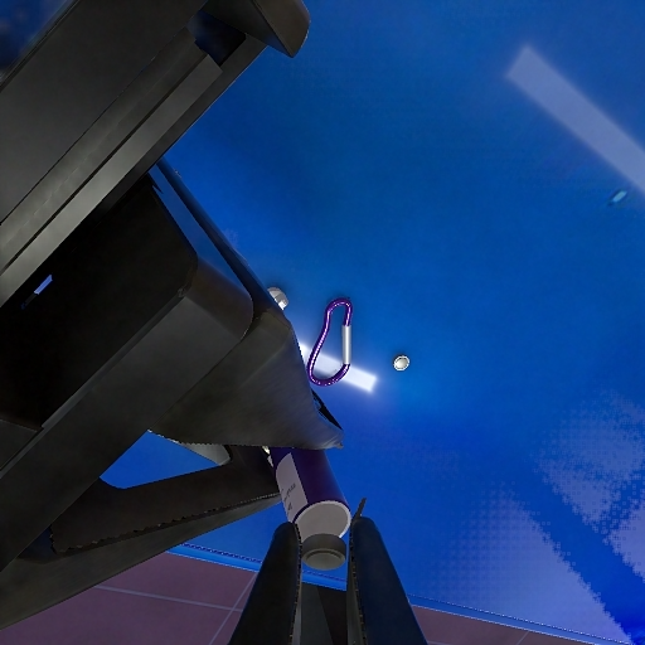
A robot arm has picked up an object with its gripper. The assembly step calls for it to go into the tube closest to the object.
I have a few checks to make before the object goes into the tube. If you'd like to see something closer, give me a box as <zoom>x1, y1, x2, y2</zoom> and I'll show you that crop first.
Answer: <zoom>270, 470, 400, 600</zoom>
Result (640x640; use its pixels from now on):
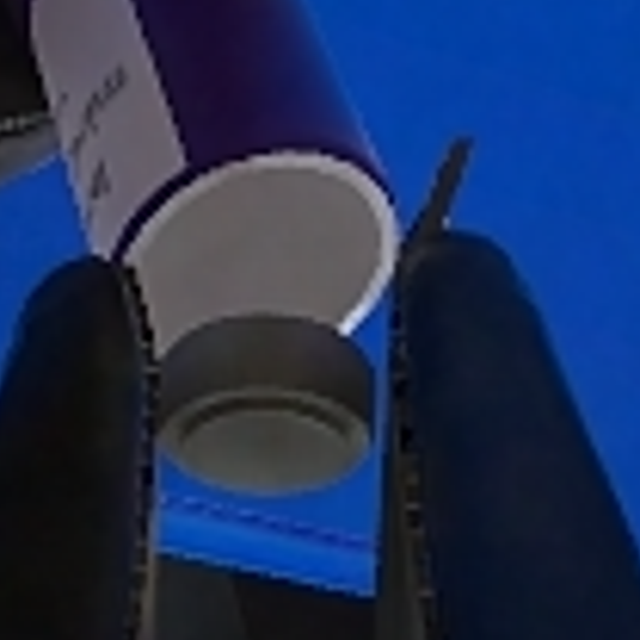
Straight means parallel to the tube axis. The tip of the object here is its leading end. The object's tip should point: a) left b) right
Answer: a
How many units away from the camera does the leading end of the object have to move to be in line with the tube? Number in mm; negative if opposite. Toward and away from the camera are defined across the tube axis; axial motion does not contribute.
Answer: -0.1
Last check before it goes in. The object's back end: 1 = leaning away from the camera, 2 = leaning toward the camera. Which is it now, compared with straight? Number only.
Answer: 1
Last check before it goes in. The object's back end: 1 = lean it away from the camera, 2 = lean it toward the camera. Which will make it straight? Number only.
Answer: 2
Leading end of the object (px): (266, 368)
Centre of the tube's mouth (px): (258, 268)
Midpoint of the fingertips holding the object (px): (271, 347)
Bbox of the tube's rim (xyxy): [133, 166, 380, 367]
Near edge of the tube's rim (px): (228, 176)
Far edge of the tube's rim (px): (286, 355)
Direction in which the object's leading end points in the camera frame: [0.02, -0.61, 0.79]
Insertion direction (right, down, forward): [-0.25, -0.40, 0.88]
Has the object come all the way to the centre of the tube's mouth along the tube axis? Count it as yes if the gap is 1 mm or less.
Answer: No
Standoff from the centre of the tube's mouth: 4.8 mm
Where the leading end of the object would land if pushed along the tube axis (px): (237, 277)
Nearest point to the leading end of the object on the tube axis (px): (288, 358)
